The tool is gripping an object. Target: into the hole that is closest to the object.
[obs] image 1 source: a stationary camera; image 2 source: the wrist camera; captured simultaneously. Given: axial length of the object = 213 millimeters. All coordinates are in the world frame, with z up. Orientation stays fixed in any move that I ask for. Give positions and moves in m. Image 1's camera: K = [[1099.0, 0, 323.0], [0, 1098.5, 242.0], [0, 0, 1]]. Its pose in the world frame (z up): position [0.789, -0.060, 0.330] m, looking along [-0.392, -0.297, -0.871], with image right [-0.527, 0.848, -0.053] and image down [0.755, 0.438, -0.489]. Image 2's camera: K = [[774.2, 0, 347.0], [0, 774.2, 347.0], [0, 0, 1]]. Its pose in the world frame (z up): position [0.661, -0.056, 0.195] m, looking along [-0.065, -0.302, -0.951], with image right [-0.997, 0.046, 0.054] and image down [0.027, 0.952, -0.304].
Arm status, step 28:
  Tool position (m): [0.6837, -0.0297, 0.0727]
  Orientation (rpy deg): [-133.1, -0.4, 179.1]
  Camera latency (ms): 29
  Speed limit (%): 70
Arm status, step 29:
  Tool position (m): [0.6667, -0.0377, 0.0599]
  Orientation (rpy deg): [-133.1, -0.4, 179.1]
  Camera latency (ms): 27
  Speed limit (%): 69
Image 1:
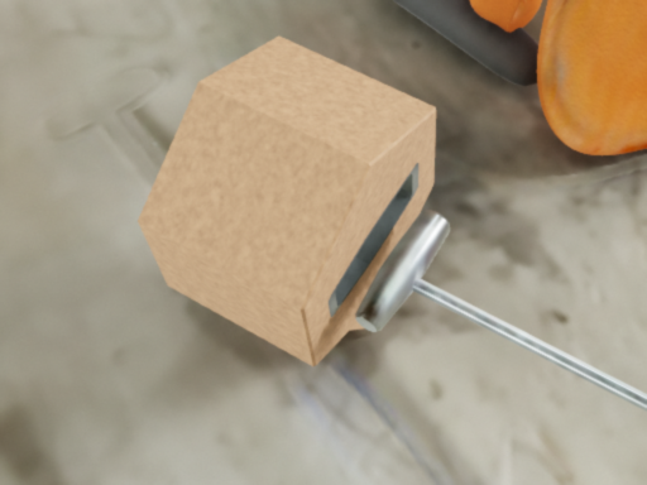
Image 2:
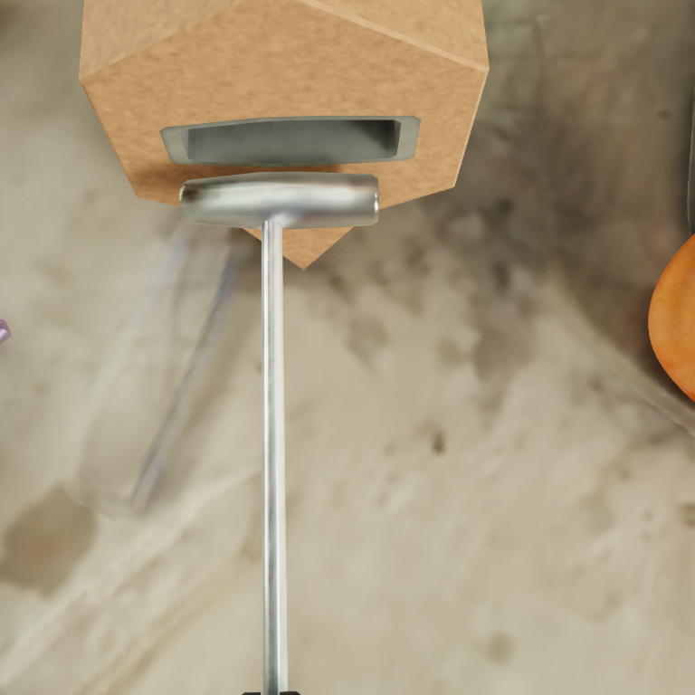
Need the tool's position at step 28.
[0.6837, -0.0297, 0.0727]

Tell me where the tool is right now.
[0.6667, -0.0377, 0.0599]

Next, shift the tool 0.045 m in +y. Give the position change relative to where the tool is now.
[0.0000, 0.0450, 0.0000]

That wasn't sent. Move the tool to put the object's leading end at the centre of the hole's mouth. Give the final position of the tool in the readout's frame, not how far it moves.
[0.6643, -0.0422, 0.0644]
